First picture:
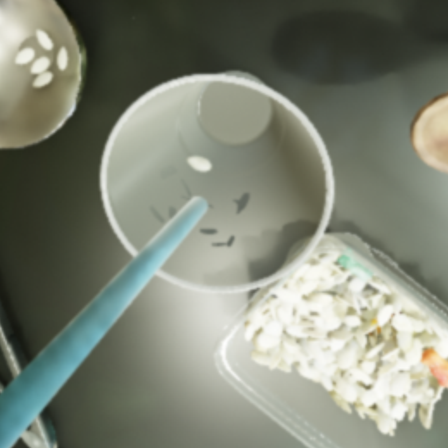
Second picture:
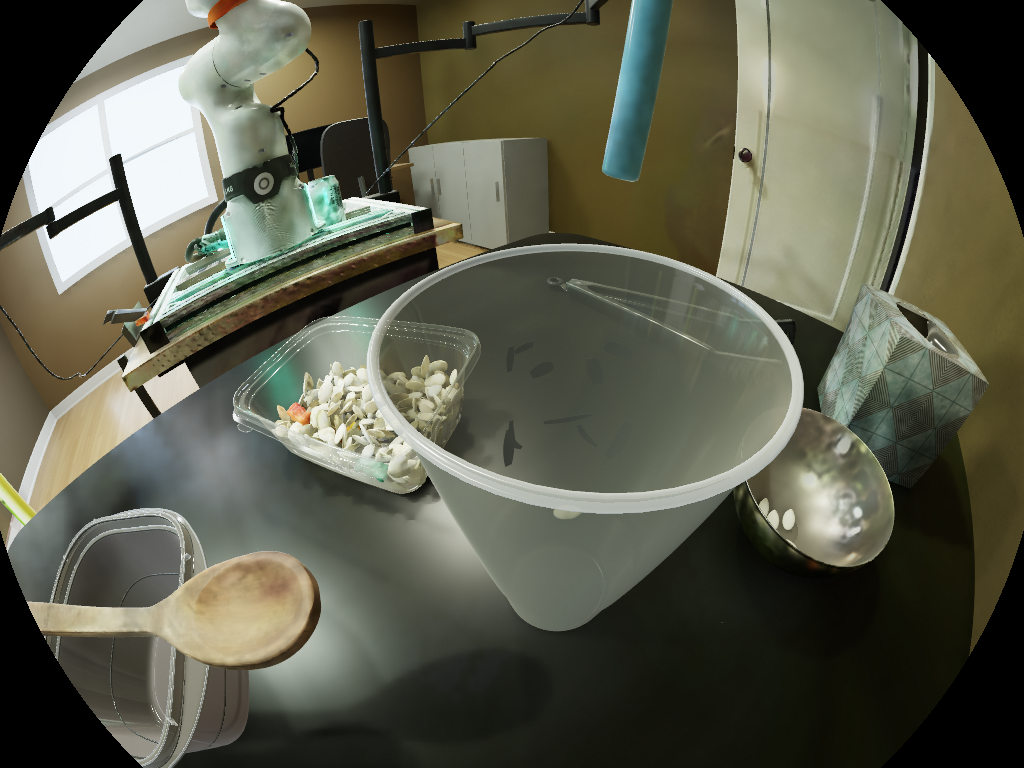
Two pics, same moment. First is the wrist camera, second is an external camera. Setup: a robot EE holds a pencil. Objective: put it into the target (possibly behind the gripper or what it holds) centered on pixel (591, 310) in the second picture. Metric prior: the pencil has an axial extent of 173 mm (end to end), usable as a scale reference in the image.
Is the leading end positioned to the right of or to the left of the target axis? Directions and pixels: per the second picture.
right
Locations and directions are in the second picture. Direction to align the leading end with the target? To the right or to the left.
left
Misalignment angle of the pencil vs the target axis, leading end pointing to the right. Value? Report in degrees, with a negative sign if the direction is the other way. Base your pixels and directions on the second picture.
-10
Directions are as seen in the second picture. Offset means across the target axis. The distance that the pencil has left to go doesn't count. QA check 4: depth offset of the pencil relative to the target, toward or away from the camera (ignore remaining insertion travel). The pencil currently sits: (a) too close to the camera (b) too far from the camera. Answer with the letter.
a
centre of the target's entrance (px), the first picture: (210, 189)
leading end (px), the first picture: (199, 204)
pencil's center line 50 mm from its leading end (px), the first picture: (148, 261)
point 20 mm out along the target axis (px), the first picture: (205, 208)
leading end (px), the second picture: (619, 178)
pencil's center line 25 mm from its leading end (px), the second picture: (644, 49)
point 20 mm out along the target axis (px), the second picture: (596, 223)
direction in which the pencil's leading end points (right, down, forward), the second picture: [-0.12, 0.75, 0.65]
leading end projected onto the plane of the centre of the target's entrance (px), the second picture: (608, 321)
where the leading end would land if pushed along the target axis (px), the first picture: (208, 177)
